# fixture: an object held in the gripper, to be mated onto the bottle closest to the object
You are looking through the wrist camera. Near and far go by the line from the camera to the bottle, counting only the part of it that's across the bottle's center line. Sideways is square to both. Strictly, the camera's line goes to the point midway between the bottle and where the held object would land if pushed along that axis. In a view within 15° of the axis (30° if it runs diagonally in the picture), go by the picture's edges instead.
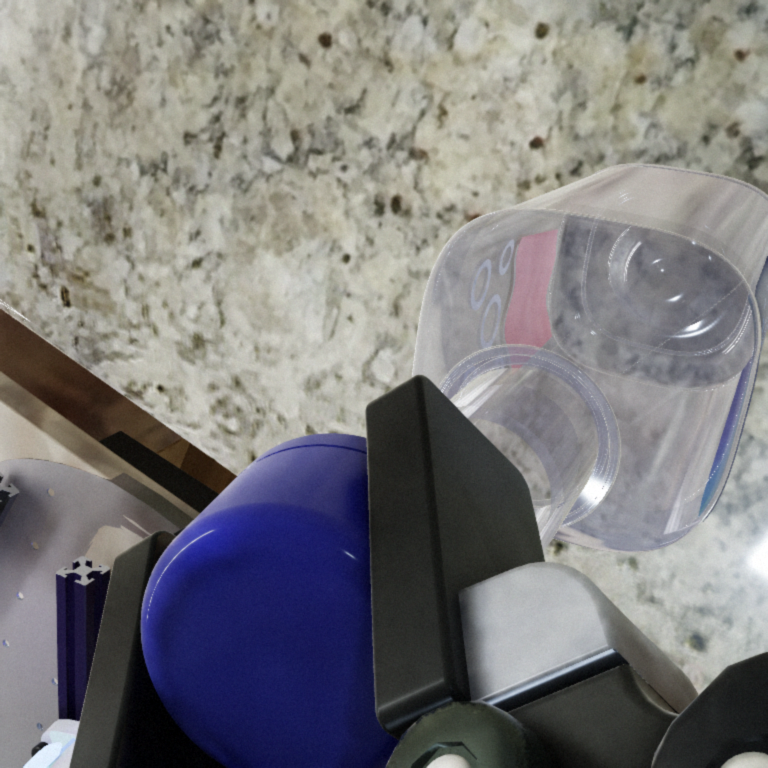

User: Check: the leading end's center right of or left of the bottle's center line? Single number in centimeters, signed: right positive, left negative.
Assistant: -0.60
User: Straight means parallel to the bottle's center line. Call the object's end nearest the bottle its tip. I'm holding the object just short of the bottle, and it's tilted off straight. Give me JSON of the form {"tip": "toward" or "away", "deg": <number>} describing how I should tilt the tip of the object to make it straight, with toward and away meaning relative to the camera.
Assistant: {"tip": "toward", "deg": 8}
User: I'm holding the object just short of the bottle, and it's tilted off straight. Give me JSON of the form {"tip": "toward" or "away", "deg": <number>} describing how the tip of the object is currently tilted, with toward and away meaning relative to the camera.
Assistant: {"tip": "away", "deg": 8}
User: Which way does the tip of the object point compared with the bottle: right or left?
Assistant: Left
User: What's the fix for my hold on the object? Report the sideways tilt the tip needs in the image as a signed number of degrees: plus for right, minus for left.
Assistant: 7°
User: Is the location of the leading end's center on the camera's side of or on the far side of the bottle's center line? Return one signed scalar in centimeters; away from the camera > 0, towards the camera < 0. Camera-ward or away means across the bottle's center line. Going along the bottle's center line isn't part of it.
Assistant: -0.02
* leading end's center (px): (346, 560)
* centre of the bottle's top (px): (477, 489)
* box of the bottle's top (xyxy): [398, 406, 564, 567]
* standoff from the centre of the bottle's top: 3.26 cm
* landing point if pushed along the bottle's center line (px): (448, 459)
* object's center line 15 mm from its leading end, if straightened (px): (278, 627)
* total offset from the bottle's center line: 0.60 cm
